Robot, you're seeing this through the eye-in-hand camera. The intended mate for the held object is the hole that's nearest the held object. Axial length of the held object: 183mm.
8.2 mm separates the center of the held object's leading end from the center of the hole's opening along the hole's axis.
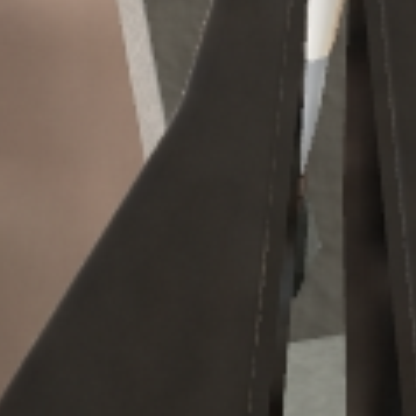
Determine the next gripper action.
Tilt the held object's rear end 13° away from the camera, pivoting on its leading end. Shift the held object 2.5 mm toward the camera. Then slide it straight in.
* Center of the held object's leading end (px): (293, 183)
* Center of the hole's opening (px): (285, 248)
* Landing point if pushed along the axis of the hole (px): (291, 225)
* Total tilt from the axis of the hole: 13°
